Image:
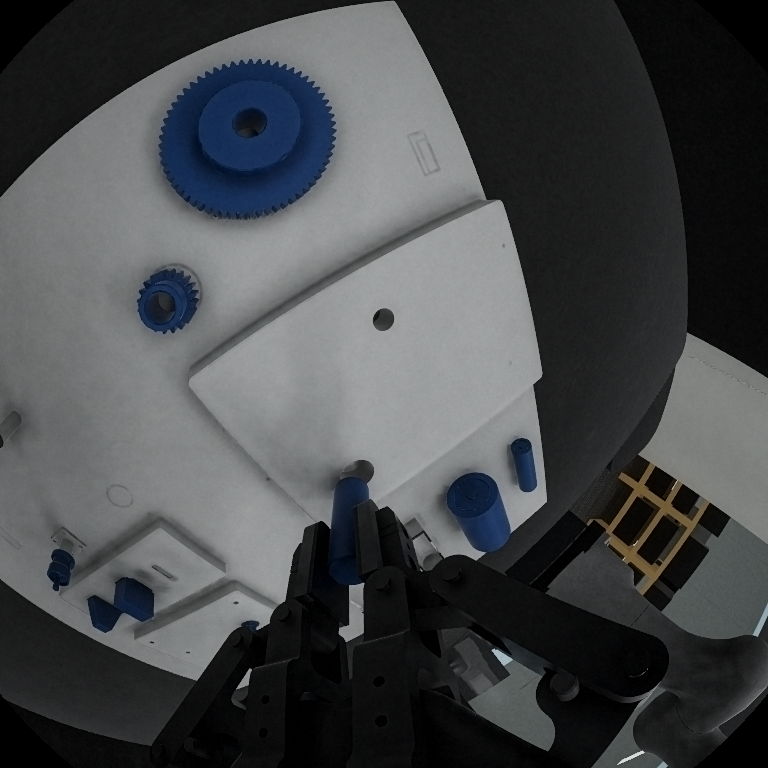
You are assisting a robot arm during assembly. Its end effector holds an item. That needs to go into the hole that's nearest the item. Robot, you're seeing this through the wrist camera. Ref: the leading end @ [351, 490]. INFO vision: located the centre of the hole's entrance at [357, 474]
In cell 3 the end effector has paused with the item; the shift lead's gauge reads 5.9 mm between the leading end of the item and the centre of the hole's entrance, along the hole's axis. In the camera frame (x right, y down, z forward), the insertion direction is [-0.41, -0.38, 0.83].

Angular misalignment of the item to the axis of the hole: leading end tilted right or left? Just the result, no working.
right
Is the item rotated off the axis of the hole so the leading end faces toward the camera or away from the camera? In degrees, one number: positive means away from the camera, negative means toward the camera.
14
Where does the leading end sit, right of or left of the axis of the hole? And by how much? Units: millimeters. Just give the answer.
left, 6.1 mm
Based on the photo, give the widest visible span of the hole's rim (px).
35 px
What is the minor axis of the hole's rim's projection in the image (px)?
26 px
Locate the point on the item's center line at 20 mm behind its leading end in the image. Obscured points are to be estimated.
[351, 517]
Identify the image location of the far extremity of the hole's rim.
[363, 485]
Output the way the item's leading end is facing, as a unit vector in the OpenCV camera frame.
[-0.07, -0.30, 0.95]
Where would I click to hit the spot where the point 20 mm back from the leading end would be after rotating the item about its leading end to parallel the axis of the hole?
[367, 519]
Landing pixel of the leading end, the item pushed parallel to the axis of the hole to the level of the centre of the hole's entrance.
[347, 482]
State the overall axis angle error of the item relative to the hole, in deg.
21 degrees
